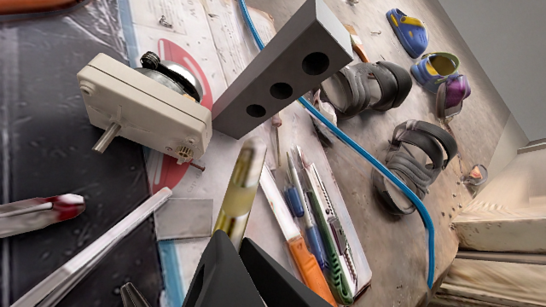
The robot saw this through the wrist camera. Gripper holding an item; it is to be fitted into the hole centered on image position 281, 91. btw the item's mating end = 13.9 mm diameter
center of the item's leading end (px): (257, 138)
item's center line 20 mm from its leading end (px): (247, 170)
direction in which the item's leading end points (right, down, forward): [0.22, -0.87, 0.44]
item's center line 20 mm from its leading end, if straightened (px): (253, 170)
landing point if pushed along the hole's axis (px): (264, 82)
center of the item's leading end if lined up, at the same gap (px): (277, 145)

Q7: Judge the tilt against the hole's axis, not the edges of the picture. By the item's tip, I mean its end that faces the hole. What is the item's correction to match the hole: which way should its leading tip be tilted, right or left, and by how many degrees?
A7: Left, 9 degrees

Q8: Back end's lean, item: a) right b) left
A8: b

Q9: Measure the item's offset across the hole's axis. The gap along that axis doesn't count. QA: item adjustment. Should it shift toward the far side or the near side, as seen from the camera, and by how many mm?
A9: Far side, 6.4 mm

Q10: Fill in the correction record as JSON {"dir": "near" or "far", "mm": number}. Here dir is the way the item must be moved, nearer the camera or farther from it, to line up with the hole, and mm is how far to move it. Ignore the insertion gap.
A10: {"dir": "far", "mm": 6.4}
